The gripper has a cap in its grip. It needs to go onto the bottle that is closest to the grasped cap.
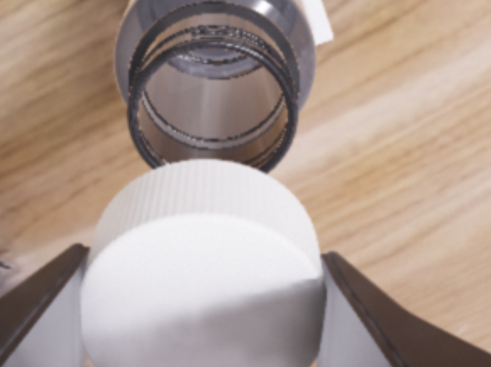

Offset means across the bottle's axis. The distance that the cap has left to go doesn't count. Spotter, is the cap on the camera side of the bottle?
No
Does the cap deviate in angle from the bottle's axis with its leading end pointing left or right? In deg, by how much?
0 deg
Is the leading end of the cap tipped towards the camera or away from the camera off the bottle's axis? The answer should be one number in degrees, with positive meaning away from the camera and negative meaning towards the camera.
4
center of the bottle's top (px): (212, 120)
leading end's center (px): (204, 260)
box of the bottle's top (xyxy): [126, 39, 298, 194]
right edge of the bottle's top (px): (299, 123)
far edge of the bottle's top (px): (208, 194)
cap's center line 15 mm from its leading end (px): (202, 312)
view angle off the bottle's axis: 26 deg
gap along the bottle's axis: 29.4 mm
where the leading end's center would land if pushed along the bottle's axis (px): (209, 173)
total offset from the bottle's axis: 11.7 mm
